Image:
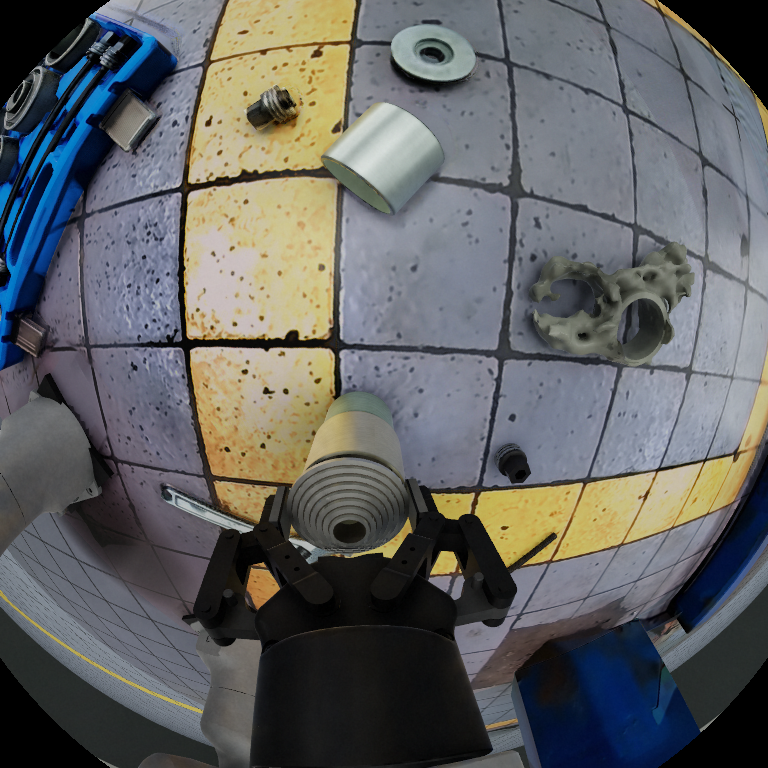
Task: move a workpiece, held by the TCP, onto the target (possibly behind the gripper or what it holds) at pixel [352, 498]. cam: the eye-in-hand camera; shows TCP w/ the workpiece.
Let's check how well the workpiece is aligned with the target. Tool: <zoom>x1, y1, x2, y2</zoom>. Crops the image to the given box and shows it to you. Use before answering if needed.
<zoom>280, 390, 500, 610</zoom>
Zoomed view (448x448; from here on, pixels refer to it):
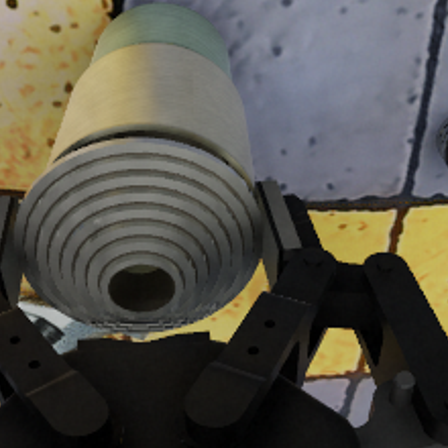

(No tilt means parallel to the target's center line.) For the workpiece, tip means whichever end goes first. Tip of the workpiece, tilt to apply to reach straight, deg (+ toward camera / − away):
2°

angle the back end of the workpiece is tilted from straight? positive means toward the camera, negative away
+2°

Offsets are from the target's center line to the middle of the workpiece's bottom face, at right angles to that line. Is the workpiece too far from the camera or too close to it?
Too far from the camera, by 2.7 mm.

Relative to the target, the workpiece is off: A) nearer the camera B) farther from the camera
B

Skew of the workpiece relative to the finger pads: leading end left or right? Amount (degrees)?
0°

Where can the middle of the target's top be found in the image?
(147,221)

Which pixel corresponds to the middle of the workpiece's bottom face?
(139,242)

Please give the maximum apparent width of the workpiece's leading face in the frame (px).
247 px

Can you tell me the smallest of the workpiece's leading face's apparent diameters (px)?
188 px

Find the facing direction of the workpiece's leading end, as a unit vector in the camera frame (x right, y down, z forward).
[-0.12, -0.30, 0.95]

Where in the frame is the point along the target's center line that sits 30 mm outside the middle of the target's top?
(142,288)

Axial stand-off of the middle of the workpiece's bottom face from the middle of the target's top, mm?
7.5 mm

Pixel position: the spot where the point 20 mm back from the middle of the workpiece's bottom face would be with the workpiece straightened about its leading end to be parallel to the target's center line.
(134,288)

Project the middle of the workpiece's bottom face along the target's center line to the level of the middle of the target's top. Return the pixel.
(140,227)
